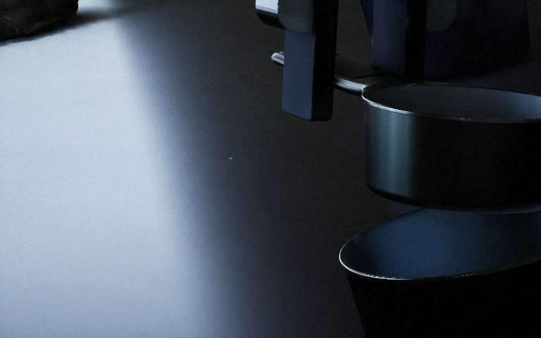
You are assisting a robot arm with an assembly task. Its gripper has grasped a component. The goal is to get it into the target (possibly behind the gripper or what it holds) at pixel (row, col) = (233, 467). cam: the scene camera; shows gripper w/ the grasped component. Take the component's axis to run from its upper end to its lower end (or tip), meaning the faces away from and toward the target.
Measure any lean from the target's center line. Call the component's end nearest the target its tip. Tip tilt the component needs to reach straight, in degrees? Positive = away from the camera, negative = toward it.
+3°
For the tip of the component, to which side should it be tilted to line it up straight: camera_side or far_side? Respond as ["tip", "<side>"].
["tip", "far_side"]
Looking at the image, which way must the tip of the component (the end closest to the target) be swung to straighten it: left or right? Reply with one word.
right
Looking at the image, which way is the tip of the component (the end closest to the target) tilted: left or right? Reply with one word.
left
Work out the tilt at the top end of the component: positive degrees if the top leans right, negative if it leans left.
+14°
